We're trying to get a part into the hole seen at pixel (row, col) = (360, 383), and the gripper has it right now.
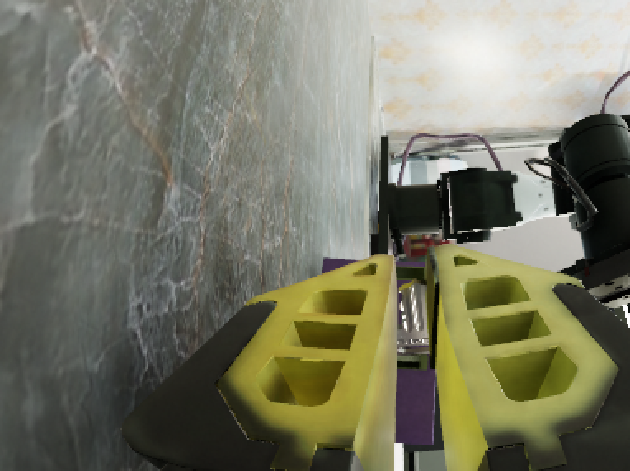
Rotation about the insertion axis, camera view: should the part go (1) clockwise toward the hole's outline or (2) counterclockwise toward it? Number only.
1
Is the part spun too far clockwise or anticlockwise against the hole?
anticlockwise
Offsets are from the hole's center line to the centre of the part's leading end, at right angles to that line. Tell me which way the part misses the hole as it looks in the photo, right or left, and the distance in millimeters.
Right, 15.1 millimeters
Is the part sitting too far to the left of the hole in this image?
No
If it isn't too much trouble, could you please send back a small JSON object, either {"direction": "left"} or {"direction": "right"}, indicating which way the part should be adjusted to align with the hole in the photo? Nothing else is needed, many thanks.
{"direction": "left"}
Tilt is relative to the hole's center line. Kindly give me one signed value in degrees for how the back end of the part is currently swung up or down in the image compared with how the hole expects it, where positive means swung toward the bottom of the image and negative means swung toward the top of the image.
-11°
